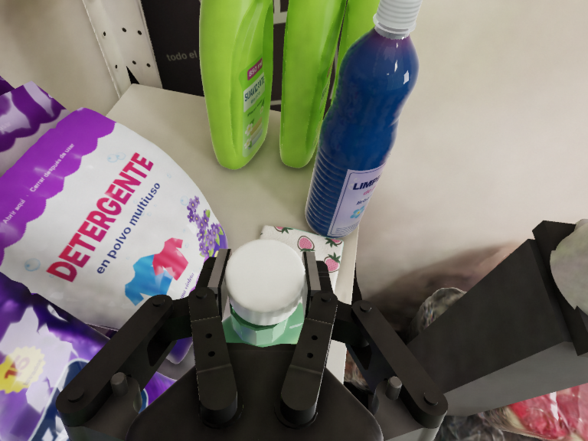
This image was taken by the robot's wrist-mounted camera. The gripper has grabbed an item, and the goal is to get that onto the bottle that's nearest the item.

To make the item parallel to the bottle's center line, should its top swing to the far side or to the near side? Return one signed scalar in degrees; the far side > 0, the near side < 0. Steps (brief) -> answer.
If it were straight, the item would be seen about 24° from end-on
It's seen about 15° from end-on
Its top leans 24 - 15 = 9° to the near side, so its leading end points to the far side
Final answer: 9
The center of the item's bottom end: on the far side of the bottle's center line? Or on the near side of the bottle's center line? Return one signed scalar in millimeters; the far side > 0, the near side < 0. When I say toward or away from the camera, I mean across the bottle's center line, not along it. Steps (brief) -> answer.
Leading end at (265,290), bottle at (259,300)
Gap along the axis ≈ 5.2 mm
Pushed straight on, it lands at (265,294)
Its miss has a component of 5.7 px to the far side
Scale that way ≈ 1.54 px/mm
Offset = 5.7 / 1.54 = 3.7 mm
Final answer: 3.7
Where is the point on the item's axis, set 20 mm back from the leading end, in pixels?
(265,281)
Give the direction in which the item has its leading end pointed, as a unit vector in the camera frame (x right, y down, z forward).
[-0.08, 0.44, 0.89]
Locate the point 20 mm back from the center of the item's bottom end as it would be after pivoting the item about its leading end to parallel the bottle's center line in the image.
(265,275)
